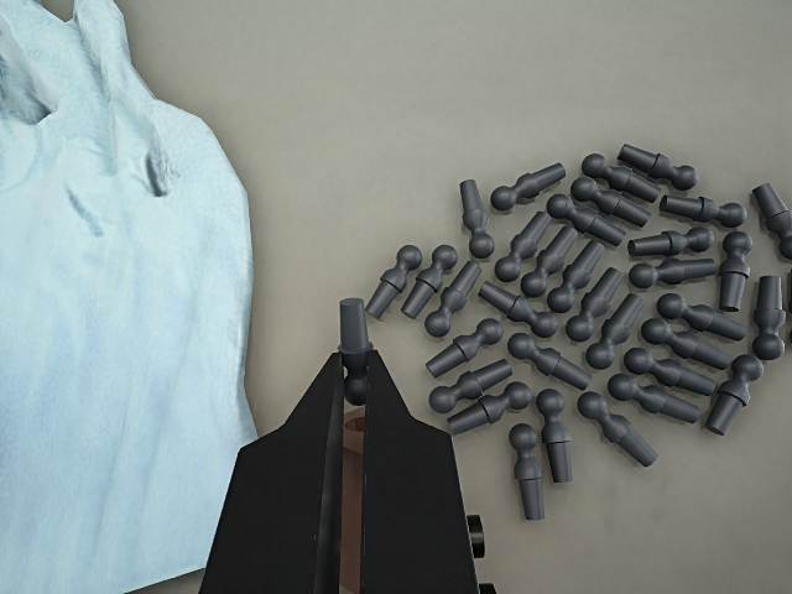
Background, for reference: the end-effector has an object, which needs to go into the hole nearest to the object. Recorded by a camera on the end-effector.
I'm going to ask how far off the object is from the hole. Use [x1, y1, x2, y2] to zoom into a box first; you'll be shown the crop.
[230, 280, 450, 500]
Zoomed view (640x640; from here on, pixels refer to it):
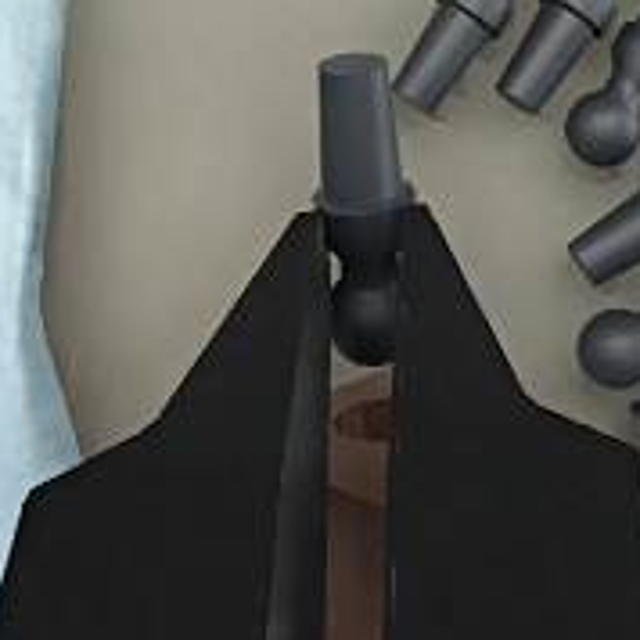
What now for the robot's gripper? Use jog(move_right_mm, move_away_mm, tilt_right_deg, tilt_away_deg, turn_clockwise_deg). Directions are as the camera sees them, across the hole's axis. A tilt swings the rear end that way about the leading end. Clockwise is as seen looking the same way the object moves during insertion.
jog(0.5, 0.4, 1, 11, 0)
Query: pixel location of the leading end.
(377, 360)
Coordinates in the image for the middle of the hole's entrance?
(388, 418)
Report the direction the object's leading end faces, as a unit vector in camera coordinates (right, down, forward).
[0.05, 0.94, 0.33]
